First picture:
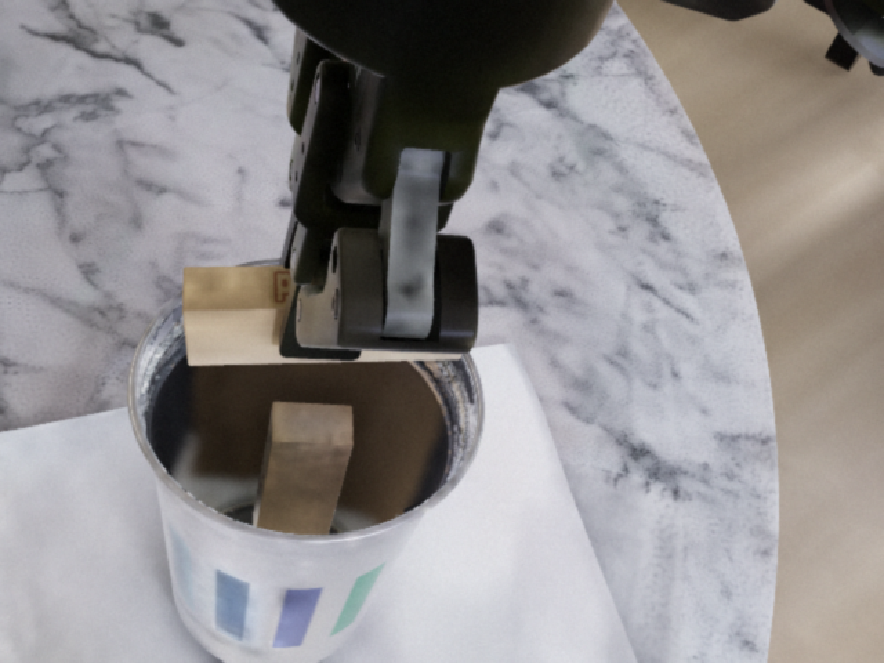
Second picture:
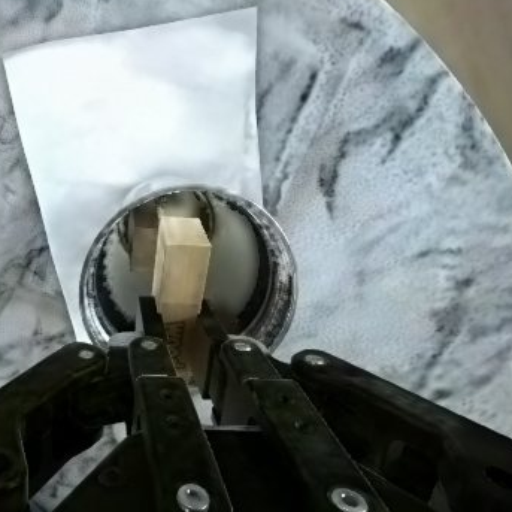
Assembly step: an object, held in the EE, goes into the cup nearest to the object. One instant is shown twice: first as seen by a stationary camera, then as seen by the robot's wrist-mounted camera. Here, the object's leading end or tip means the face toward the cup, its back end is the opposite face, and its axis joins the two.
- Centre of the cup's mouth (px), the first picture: [311, 390]
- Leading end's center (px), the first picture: [325, 341]
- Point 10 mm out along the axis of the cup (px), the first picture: [315, 369]
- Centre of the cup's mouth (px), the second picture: [187, 298]
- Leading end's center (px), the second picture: [168, 301]
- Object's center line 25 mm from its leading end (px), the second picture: [175, 338]
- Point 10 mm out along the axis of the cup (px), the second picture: [189, 308]
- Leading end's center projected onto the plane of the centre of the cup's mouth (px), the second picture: [166, 291]
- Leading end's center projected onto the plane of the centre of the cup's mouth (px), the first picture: [320, 364]
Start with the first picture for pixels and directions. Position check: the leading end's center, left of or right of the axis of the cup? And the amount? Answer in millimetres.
Right, 0.9 mm
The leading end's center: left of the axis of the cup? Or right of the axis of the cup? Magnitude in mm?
Right, 0.9 mm
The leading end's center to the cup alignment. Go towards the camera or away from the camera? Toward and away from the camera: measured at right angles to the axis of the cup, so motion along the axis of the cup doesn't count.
Towards
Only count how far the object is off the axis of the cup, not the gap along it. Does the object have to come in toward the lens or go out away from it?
in
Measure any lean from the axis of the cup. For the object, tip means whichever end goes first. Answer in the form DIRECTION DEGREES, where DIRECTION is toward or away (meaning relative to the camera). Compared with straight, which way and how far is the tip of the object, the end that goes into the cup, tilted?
away 3
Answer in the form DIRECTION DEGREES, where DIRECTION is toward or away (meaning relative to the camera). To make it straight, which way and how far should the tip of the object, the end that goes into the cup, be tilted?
toward 3
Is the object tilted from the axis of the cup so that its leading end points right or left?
Right
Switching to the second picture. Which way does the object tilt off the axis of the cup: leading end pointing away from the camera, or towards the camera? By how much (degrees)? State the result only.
Towards, 6°
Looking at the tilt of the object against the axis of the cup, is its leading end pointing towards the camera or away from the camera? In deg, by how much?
Towards, 6°
